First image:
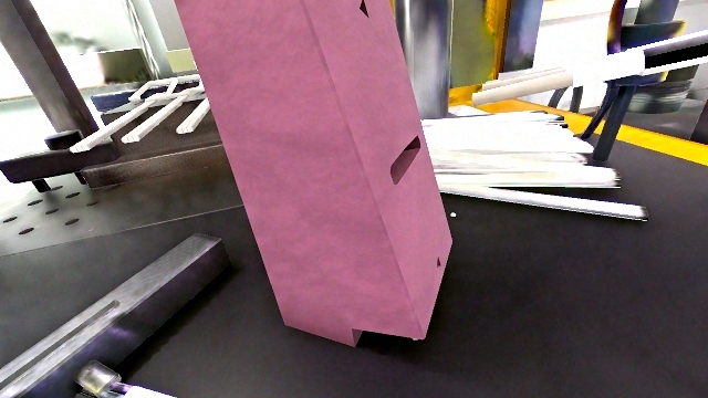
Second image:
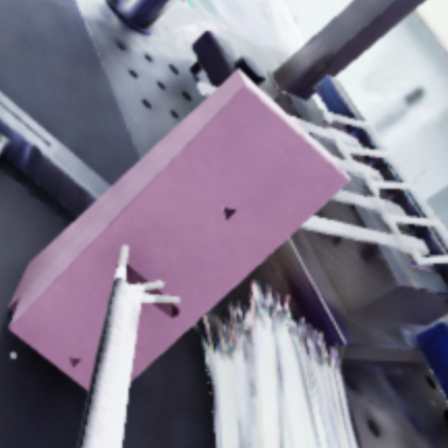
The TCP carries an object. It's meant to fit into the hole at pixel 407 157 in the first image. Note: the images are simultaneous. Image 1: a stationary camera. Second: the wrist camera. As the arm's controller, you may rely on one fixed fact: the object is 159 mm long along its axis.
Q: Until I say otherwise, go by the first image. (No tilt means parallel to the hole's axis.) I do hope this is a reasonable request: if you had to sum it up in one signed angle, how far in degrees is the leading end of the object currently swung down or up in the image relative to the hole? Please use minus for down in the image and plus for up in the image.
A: +2°
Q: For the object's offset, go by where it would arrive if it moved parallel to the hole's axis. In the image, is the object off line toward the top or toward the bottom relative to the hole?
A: Toward the top
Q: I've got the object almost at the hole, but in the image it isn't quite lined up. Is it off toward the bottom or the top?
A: top
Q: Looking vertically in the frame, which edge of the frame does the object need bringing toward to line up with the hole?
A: The bottom edge
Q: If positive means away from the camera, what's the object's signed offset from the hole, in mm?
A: -13.0 mm
